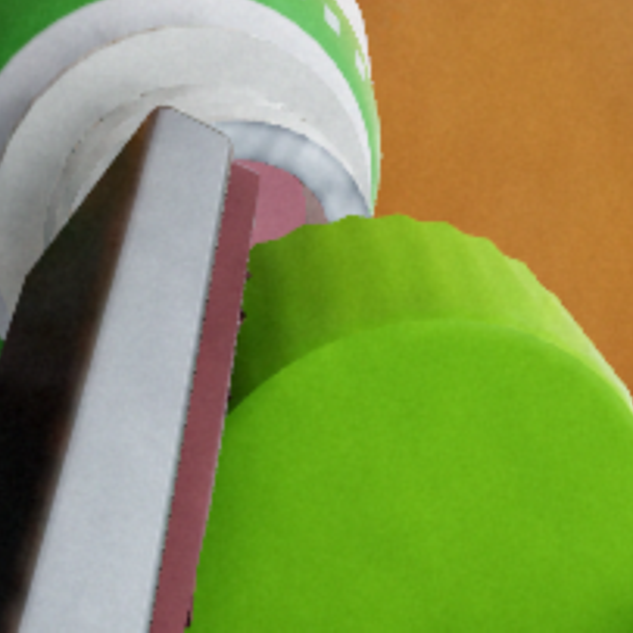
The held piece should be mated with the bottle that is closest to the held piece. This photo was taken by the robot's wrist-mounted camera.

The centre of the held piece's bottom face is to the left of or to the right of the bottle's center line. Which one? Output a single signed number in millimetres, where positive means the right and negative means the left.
-0.1

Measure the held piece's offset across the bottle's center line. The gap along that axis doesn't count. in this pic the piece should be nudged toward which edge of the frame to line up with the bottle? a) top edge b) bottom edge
a

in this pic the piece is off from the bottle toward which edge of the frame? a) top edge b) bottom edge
b

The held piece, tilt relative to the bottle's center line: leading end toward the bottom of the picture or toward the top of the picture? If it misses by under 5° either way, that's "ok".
ok

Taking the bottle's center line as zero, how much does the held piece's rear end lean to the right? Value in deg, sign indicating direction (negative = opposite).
-7.1

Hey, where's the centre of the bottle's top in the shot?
x=229, y=271

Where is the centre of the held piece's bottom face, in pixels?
x=362, y=447

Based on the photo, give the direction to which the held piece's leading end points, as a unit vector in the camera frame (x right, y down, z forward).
[-0.23, -0.23, 0.95]

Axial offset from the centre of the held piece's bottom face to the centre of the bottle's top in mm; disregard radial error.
33.4 mm

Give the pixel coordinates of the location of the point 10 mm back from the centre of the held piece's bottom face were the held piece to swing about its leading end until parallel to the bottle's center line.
x=416, y=514

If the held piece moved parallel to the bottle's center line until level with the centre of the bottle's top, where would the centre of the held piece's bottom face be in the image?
x=229, y=281
